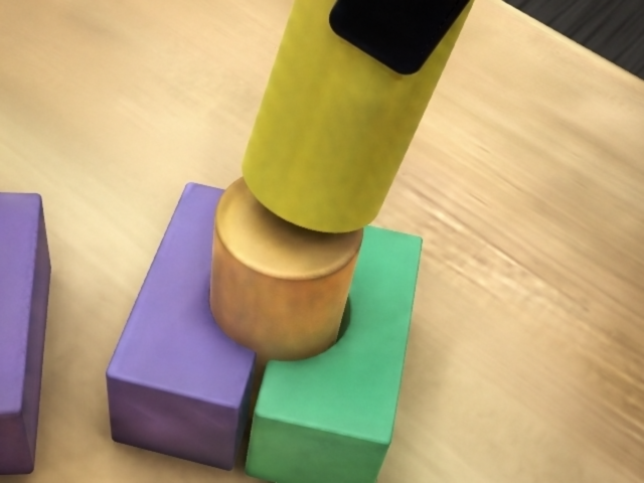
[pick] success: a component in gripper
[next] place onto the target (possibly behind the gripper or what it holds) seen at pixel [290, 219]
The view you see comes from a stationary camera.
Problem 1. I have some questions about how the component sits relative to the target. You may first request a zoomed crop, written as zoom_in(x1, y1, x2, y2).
zoom_in(190, 40, 580, 430)
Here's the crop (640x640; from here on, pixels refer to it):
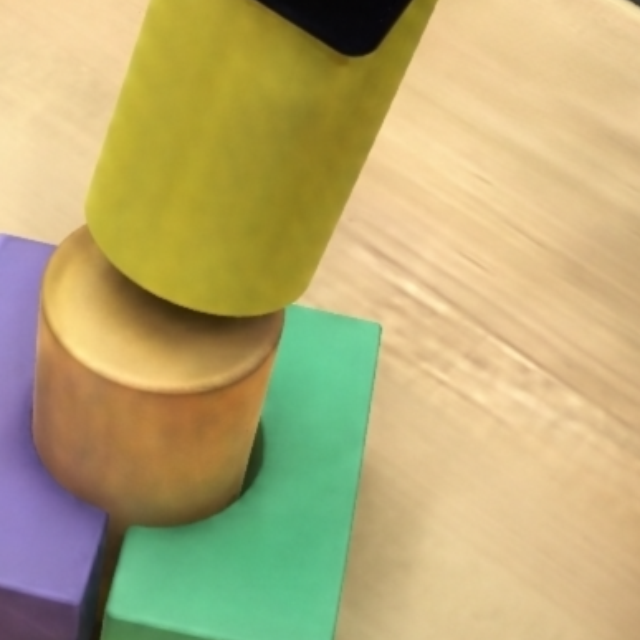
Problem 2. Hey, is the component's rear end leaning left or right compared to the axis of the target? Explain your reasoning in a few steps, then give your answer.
Leading end at (199, 236)
30 mm back along its center line: (260, 82)
If it were straight, that would be at (223, 98)
The difference has a component of 33.9 px right
At about 6.83 px/mm, that's 33.9 / 6.83 = 5.0 mm
Its rear end leans asin(5.0 / 30) = 10° that way, so its leading end points left
Final answer: Right
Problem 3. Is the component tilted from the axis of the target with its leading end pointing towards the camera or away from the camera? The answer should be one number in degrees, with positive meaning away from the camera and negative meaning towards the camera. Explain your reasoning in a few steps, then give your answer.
If it were straight, the component would be seen about 43° from end-on
It's seen about 55° from end-on
Its rear end leans 55 - 43 = 12° away from the camera, so its leading end points towards the camera
Final answer: -12
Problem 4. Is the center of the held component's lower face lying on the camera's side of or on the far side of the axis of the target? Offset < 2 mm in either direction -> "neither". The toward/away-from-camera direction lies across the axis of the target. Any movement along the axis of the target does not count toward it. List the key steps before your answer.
Leading end at (199, 236), target at (164, 293)
Gap along the axis ≈ 7.2 mm
Pushed straight on, it lands at (194, 266)
Its miss has a component of 32.0 px away from the camera
Scale that way ≈ 4.67 px/mm
Offset = 32.0 / 4.67 = 6.9 mm
Final answer: Far side
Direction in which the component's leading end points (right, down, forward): [-0.31, 0.72, 0.62]
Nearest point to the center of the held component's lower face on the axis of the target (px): (169, 264)
